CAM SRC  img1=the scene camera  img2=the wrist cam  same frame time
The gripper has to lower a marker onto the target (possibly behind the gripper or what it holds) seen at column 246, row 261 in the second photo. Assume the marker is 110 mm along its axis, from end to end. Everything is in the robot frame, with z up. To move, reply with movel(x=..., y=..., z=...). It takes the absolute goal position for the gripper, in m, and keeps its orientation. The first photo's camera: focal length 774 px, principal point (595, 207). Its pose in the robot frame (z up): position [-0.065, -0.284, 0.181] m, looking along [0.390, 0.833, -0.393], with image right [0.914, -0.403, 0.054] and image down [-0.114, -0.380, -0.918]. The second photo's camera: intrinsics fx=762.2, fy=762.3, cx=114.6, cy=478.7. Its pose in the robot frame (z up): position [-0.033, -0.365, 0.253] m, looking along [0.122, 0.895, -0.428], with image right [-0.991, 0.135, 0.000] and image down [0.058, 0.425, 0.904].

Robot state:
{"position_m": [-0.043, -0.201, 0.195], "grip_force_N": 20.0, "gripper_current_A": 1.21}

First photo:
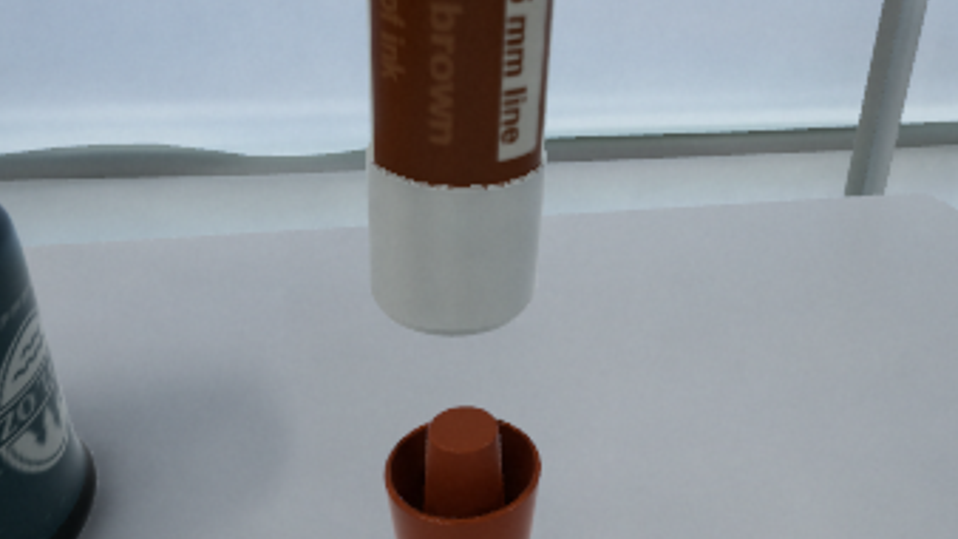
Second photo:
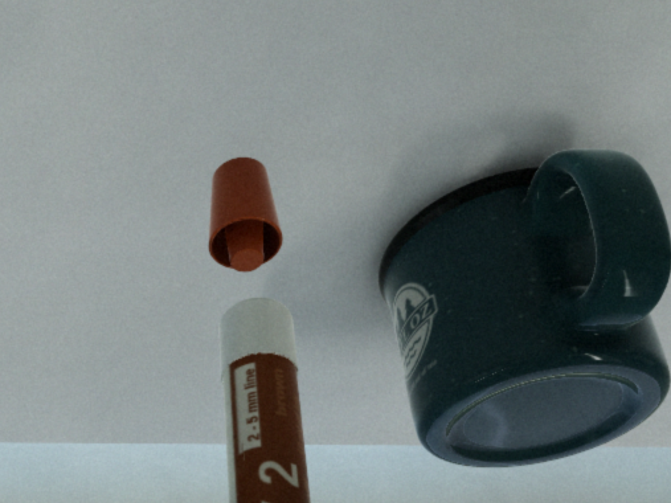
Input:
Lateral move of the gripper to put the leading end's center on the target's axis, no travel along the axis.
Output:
movel(x=-0.042, y=-0.201, z=0.195)

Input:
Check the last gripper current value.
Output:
1.21 A
